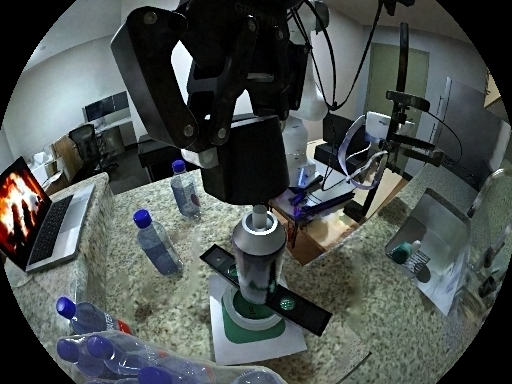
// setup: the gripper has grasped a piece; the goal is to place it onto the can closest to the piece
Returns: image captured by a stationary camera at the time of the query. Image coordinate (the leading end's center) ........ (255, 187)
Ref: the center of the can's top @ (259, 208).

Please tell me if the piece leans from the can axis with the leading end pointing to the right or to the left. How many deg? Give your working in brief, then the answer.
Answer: Leading end at (255, 187)
30 mm back along its center line: (245, 147)
If it were straight, that would be at (255, 149)
The difference has a component of 9.5 px to the left
At about 1.51 px/mm, that's 9.5 / 1.51 = 6.3 mm
Its back end leans asin(6.3 / 30) = 12° that way, so its leading end points to the right
Final answer: right, 12 degrees
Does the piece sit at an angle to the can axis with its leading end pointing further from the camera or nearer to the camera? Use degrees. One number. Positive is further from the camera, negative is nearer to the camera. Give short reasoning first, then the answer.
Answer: If it were straight, the piece would be seen about 55° from end-on
It's seen about 66° from end-on
Its back end leans 66 - 55 = 11° further from the camera, so its leading end points nearer to the camera
Final answer: -11
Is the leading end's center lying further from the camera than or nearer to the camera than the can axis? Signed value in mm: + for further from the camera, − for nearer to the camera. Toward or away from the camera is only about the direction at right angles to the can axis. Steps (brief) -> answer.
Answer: Leading end at (255, 187), can at (259, 208)
Gap along the axis ≈ 19.1 mm
Pushed straight on, it lands at (255, 206)
Its miss has a component of 2.4 px further from the camera
Scale that way ≈ 0.84 px/mm
Offset = 2.4 / 0.84 = 2.9 mm
Final answer: 2.9
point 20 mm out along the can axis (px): (260, 188)
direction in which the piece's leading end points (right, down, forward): [0.21, 0.88, 0.43]
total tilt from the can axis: 16 degrees
